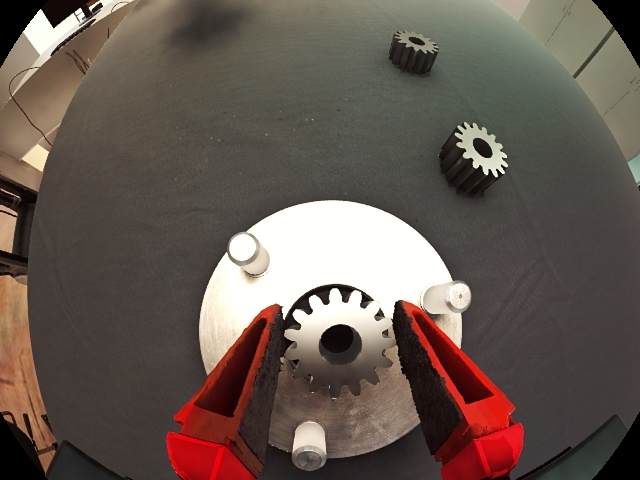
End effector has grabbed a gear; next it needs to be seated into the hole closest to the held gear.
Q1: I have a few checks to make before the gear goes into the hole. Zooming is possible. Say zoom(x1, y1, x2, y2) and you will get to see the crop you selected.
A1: zoom(200, 250, 410, 460)
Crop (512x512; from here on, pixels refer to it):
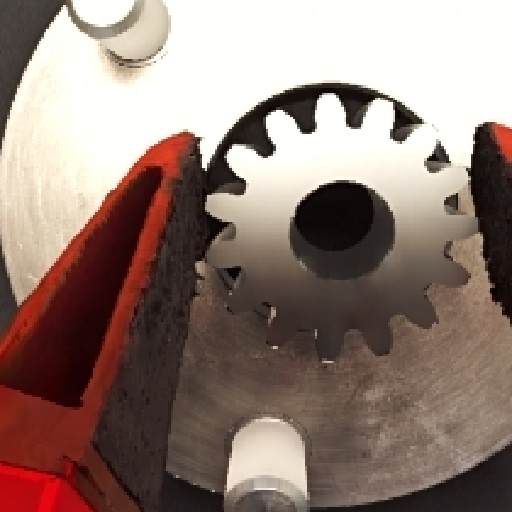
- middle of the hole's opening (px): [331, 209]
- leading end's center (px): [334, 212]
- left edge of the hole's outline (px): [200, 208]
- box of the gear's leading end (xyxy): [223, 102, 444, 316]
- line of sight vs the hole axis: 8°
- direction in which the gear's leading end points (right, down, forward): [0.02, 0.27, 0.96]
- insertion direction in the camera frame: [-0.02, 0.27, 0.96]
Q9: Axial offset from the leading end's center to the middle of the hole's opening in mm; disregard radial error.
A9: Hard to tell when looking along the axis: probably 1 to 14 mm. A look from the side would settle it.
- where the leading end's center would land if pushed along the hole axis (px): [332, 210]
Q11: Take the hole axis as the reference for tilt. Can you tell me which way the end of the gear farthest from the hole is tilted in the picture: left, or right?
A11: Left
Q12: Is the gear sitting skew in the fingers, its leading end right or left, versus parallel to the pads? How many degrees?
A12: 0°
